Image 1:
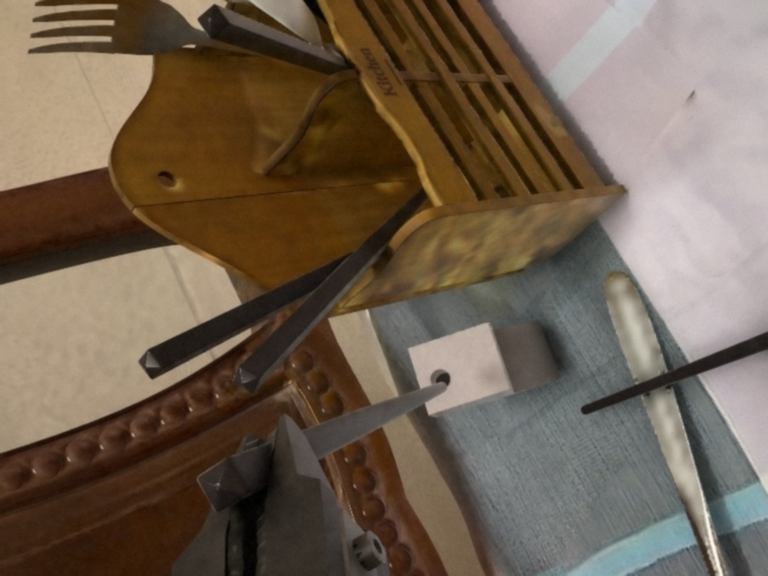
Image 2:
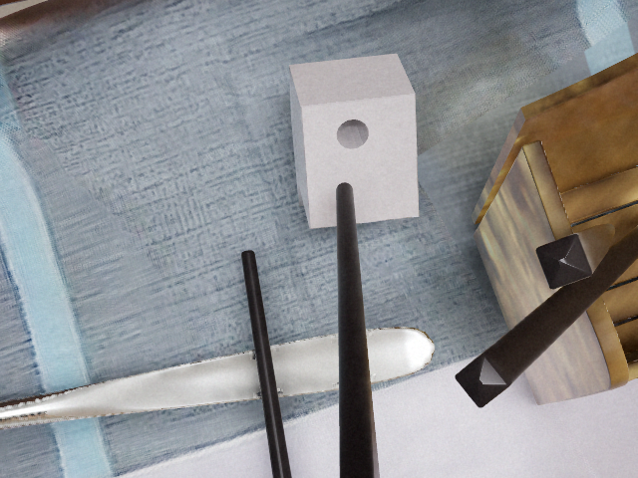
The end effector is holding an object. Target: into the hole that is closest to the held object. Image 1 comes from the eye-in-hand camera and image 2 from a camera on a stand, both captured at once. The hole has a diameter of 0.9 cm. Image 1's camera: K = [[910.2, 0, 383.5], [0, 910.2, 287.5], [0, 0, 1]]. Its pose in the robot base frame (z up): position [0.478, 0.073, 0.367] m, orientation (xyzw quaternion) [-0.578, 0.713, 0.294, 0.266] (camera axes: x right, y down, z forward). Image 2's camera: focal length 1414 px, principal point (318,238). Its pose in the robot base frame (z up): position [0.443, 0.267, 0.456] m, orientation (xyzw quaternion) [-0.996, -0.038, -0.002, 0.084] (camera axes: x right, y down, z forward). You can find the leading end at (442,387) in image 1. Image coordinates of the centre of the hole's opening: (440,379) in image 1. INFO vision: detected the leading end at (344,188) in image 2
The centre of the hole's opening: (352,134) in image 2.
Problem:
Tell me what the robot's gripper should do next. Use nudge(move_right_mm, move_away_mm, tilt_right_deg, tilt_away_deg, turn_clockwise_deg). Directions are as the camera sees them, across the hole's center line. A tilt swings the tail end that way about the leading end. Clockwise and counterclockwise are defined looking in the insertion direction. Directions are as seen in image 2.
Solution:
nudge(6.6, -0.7, 5, 6, 0)
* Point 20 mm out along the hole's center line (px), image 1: (435,375)
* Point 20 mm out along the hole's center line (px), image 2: (363,165)
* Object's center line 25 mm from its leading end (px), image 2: (346,228)
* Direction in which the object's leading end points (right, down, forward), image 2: [-0.01, -0.43, 0.90]
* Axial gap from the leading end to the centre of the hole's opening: 27.7 mm
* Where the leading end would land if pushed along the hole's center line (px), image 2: (330,143)
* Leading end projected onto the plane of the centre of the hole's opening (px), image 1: (449,391)
